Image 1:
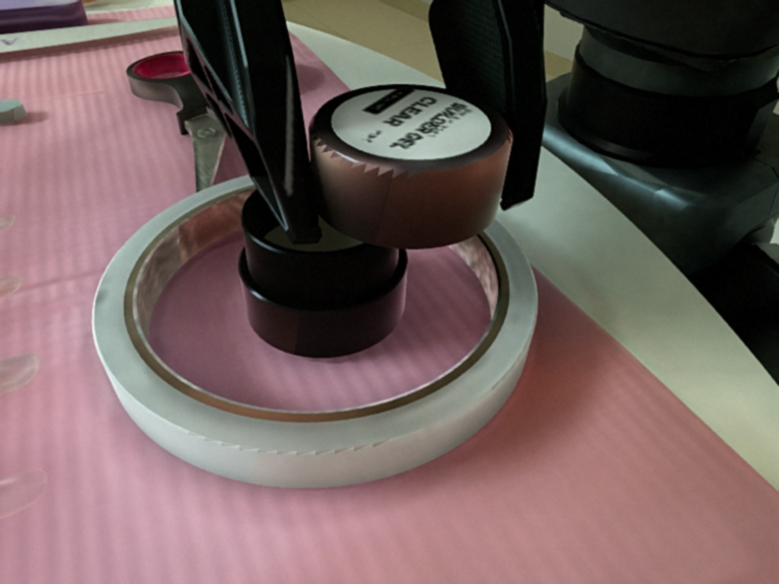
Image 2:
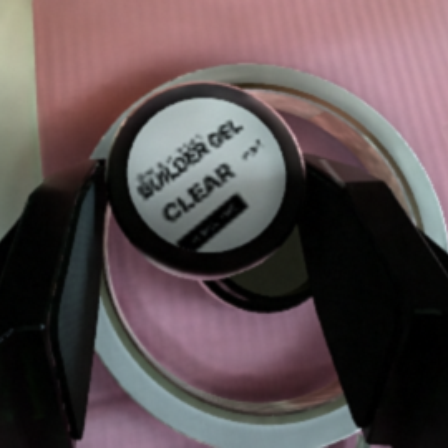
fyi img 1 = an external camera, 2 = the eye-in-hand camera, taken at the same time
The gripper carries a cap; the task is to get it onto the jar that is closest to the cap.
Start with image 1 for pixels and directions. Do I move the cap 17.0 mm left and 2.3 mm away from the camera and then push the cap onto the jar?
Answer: Yes. It's already straight, so go ahead.
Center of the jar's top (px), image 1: (321, 207)
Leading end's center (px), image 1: (405, 195)
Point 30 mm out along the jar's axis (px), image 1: (311, 58)
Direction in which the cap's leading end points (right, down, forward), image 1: [-0.03, 0.75, 0.66]
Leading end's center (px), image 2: (201, 190)
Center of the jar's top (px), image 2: (272, 226)
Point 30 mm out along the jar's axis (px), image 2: (314, 201)
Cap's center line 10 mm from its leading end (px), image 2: (205, 179)
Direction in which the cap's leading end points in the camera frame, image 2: [-0.03, 0.29, 0.96]
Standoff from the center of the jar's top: 4.4 mm
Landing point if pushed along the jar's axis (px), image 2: (200, 194)
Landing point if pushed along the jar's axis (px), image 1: (404, 213)
